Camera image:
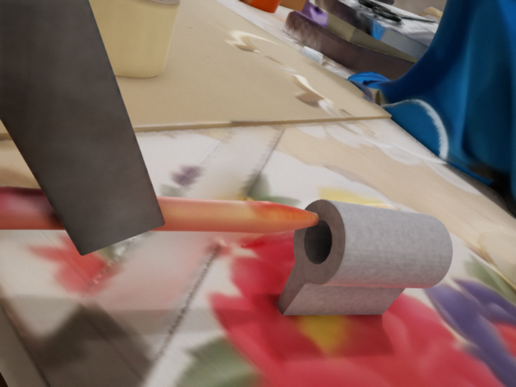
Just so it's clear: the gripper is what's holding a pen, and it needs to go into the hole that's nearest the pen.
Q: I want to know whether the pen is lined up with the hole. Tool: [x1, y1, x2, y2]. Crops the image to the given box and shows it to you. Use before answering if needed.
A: [190, 120, 360, 290]
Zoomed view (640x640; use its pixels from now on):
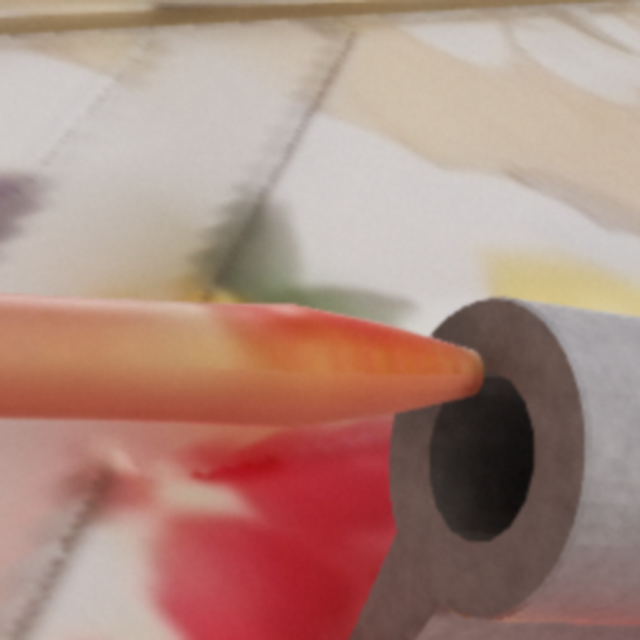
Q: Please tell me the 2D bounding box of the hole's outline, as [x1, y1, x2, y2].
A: [429, 371, 534, 542]
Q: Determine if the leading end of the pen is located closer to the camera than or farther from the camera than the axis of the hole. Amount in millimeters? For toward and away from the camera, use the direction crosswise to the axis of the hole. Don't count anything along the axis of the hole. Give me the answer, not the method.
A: 1.1 mm farther
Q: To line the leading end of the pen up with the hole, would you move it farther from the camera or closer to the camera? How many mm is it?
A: 1.1 mm closer
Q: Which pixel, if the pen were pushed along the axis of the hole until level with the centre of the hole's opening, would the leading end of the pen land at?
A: [480, 374]
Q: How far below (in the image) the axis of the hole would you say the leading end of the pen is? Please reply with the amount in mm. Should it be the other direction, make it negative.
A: -7.5
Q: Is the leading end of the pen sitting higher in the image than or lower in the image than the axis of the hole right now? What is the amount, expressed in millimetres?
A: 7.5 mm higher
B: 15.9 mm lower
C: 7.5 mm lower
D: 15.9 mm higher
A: A
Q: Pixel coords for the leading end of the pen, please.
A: [469, 373]
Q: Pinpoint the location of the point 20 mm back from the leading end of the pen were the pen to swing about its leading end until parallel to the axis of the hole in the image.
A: [284, 351]
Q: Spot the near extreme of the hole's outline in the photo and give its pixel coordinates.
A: [534, 463]
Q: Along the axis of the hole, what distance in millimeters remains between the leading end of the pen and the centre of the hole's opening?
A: 1.3 mm
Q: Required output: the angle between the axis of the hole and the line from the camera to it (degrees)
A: 52.4
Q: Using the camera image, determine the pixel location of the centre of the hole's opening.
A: [479, 456]
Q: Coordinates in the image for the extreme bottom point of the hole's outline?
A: [471, 542]
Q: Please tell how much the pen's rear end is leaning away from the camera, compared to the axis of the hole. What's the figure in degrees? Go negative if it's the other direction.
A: -1.7
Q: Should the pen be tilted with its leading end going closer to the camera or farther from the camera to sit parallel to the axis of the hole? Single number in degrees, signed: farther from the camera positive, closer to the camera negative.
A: -1.7
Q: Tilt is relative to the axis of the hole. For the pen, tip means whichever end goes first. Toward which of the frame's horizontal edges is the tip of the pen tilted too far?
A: Toward the top edge
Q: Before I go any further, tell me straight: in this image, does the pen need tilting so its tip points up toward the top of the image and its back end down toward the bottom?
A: No
